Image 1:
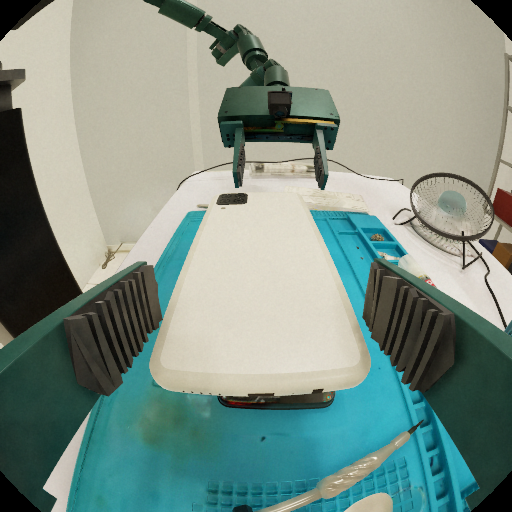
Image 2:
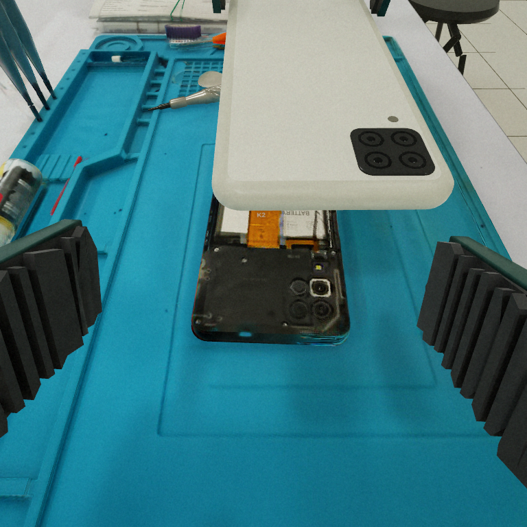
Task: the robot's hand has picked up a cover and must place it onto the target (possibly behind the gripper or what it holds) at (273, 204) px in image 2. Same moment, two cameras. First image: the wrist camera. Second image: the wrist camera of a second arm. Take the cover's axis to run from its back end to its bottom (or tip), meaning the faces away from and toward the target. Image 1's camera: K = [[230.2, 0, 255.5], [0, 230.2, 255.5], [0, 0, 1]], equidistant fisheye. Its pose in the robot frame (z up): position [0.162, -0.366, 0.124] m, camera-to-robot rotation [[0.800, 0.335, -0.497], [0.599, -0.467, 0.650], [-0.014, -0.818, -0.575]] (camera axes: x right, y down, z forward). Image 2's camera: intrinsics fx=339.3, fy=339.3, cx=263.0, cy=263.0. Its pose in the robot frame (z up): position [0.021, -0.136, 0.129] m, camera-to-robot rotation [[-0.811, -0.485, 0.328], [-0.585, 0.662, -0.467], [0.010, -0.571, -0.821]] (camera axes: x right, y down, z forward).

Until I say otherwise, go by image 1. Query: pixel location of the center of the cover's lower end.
(258, 251)
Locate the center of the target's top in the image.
(276, 306)
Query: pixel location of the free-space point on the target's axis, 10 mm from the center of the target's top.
(277, 298)
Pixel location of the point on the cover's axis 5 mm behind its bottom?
(258, 244)
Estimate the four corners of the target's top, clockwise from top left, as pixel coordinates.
(241, 250), (309, 251), (337, 402), (214, 401)
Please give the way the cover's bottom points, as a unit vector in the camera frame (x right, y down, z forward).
[0.01, 0.82, 0.58]
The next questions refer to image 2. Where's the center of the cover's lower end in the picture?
(308, 77)
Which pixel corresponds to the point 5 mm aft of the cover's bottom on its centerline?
(310, 66)
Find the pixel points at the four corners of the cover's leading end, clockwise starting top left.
(230, 7), (359, 7), (455, 210), (211, 212)
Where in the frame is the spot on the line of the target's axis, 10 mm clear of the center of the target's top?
(274, 191)
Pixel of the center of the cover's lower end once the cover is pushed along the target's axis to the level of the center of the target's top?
(296, 185)
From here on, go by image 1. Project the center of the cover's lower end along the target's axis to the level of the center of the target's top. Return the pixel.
(259, 322)
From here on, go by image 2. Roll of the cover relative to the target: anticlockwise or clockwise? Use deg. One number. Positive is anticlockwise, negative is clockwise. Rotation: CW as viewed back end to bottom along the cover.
3
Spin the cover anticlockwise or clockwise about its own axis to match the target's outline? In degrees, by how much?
Clockwise, 3°
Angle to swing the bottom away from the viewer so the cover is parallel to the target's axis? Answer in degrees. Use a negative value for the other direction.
0
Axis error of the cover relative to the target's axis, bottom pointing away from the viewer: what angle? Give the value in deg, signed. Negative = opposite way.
0
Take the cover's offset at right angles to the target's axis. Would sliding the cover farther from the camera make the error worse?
Yes
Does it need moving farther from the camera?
No.
